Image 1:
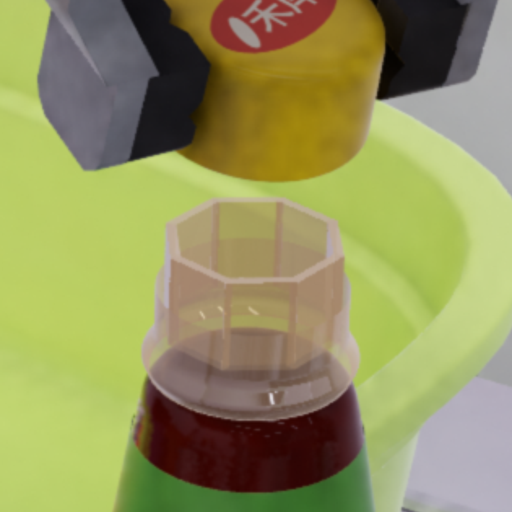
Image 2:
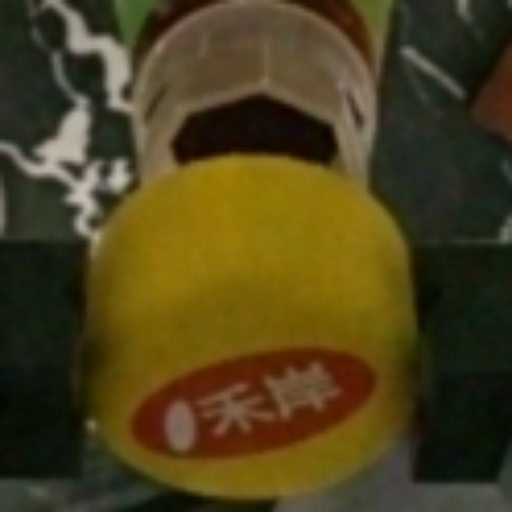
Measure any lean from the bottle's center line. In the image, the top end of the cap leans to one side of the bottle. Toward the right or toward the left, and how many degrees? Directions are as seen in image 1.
Toward the right, 6°

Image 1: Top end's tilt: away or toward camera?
toward
